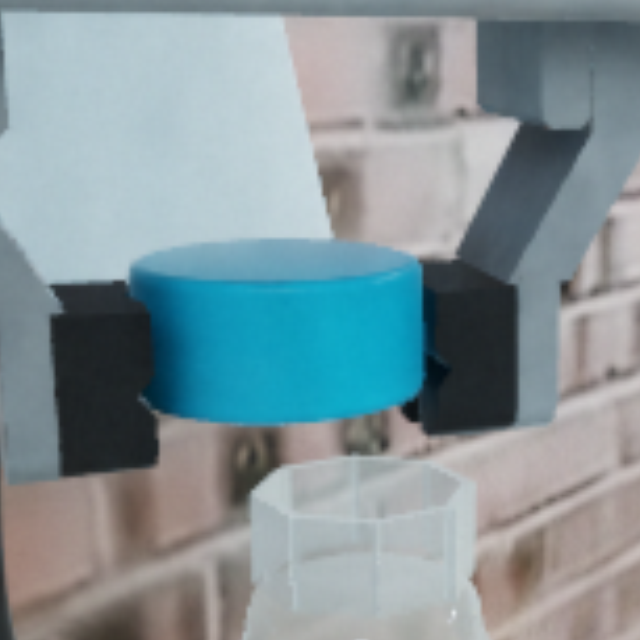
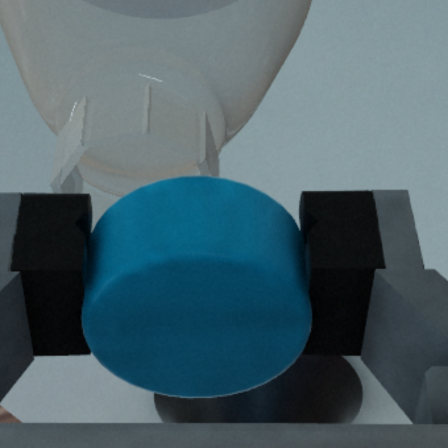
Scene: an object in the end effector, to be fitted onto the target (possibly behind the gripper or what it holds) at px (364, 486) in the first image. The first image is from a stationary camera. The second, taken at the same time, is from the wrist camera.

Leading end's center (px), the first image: (282, 391)
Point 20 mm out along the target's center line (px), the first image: (363, 318)
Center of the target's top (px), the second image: (135, 196)
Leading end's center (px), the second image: (195, 252)
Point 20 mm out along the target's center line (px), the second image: (128, 293)
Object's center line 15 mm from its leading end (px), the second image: (196, 333)
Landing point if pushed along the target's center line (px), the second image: (196, 194)
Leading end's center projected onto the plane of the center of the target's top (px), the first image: (285, 495)
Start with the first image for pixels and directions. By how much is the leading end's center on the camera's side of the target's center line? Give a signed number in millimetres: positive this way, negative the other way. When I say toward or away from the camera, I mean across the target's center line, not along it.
+2.6
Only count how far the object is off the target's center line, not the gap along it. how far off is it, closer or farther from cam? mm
closer, 2.6 mm
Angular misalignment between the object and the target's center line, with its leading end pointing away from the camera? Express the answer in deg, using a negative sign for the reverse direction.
-1
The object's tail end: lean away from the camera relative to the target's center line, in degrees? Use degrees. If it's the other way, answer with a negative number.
+1
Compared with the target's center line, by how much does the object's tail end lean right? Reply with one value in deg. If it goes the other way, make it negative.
-1
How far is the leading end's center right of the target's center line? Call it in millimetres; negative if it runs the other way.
-8.9
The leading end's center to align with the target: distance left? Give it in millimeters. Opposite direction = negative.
-8.9
